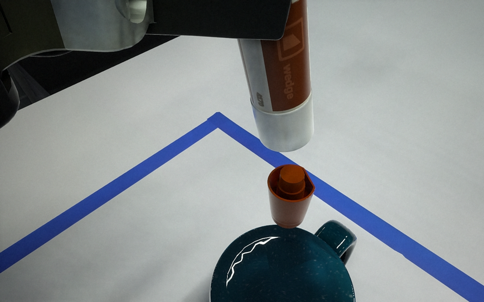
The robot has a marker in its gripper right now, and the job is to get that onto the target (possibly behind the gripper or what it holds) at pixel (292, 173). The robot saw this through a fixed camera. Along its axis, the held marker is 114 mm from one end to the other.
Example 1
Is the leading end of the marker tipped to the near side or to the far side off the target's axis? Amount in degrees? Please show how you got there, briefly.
If it were straight, the marker would be seen about 47° from end-on
It's seen about 43° from end-on
Its tail end leans 47 - 43 = 4° to the near side, so its leading end points to the far side
Final answer: Far side, 4 deg

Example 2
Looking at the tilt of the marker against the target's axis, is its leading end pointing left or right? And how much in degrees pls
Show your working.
Leading end at [285, 131]
30 mm back along its center line: [274, 52]
If it were straight, that would be at [292, 46]
The difference has a component of 17.2 px left
At about 3.91 px/mm, that's 17.2 / 3.91 = 4.4 mm
Its tail end leans asin(4.4 / 30) = 8° that way, so its leading end points right
Final answer: Right, 8 deg

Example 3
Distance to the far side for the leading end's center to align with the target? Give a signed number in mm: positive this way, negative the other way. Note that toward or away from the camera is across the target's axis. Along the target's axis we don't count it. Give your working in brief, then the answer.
Leading end at [285, 131], target at [292, 173]
Gap along the axis ≈ 23.0 mm
Pushed straight on, it lands at [282, 176]
Its miss has a component of 3.6 px to the near side
Scale that way ≈ 2.04 px/mm
Offset = 3.6 / 2.04 = 1.8 mm
Final answer: +1.8

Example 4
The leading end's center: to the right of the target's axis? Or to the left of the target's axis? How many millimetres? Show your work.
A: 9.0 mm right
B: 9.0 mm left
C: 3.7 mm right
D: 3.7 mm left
Leading end at [285, 131], target at [292, 173]
Gap along the axis ≈ 23.0 mm
Pushed straight on, it lands at [282, 176]
Its miss has a component of 9.8 px left
Scale that way ≈ 2.68 px/mm
Offset = 9.8 / 2.68 = 3.7 mm
Final answer: D
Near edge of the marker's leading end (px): [283, 152]
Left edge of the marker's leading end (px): [258, 131]
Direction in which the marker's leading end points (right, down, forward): [0.20, 0.63, 0.75]
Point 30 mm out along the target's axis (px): [299, 112]
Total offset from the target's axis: 4.0 mm
